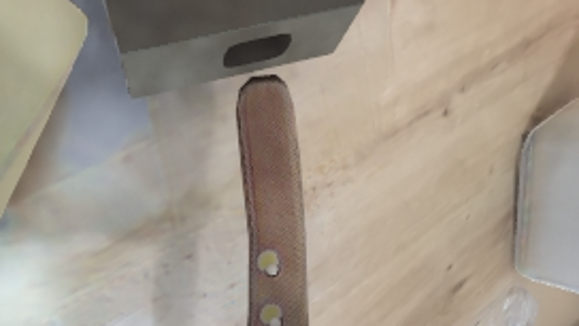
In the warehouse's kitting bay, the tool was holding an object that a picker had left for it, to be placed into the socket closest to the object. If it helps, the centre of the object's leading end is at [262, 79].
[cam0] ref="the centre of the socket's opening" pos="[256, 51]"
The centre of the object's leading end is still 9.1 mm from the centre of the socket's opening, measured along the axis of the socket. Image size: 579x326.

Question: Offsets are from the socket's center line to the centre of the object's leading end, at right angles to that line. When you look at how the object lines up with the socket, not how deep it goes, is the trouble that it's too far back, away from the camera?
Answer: Yes

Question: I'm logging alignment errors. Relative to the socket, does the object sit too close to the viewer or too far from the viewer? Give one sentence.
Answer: It sits too far from the viewer.

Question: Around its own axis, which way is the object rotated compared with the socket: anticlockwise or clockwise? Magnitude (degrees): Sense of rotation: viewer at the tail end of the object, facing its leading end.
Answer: anticlockwise, 9°

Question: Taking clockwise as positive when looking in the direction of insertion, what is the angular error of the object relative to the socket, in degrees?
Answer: -9°

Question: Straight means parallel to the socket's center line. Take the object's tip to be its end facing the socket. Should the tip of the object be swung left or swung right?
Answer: It should be swung left.

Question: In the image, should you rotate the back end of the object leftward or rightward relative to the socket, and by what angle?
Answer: Rightward, 13°

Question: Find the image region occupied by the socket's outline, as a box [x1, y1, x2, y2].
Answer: [223, 33, 291, 67]

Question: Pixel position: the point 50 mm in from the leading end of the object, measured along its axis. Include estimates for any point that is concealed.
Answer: [271, 212]

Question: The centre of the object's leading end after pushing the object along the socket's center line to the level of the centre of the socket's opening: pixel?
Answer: [255, 56]
